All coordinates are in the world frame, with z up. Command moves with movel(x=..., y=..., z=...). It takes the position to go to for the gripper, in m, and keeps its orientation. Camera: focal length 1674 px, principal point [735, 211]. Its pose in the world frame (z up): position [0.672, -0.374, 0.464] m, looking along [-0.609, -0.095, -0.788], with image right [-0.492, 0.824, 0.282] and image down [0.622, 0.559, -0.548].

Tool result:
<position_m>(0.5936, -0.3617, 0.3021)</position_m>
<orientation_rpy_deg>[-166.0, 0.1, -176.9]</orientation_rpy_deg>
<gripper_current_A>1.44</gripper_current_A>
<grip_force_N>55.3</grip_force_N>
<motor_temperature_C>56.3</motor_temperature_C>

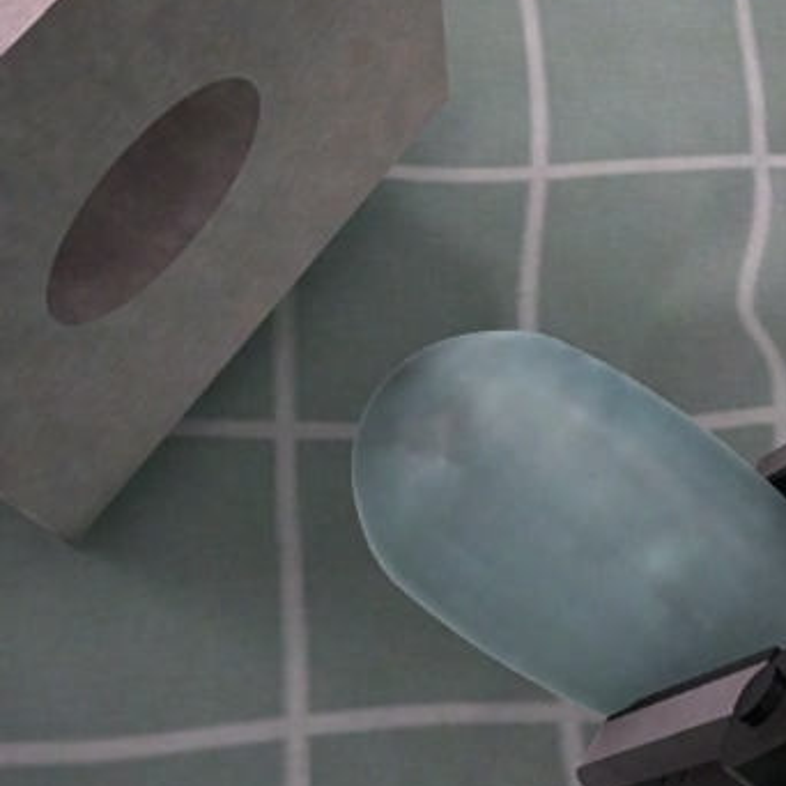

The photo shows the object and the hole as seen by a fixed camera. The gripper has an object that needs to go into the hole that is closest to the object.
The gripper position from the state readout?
(0.5936, -0.3617, 0.3021)
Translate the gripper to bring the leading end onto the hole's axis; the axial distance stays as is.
movel(x=0.5911, y=-0.3617, z=0.3040)
